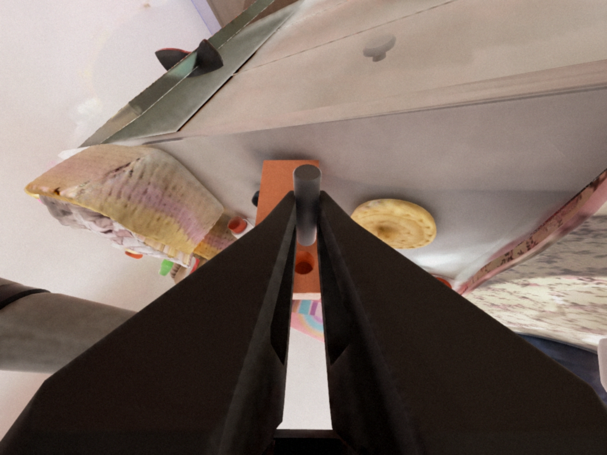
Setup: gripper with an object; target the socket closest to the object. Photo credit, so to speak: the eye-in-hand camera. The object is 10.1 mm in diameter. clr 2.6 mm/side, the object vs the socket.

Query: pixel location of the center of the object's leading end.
(306, 239)

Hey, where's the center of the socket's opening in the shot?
(302, 262)

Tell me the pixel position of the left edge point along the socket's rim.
(290, 262)

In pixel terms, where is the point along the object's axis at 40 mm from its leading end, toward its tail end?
(307, 182)

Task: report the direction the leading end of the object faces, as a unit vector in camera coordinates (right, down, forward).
[0.00, 0.58, 0.81]

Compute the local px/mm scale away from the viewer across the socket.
1.5

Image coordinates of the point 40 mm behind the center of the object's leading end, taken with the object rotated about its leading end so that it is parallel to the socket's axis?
(306, 197)

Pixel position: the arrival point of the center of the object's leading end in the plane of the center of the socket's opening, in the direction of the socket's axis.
(306, 252)

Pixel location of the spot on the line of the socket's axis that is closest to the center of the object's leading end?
(302, 250)

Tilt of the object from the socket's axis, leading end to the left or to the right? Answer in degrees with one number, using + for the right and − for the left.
-1

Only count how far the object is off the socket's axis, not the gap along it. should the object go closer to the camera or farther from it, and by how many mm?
closer to the camera, 6 mm

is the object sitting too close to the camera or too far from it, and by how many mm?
too far from the camera, 6 mm

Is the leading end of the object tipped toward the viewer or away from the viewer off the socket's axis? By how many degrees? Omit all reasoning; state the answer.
Toward, 10°
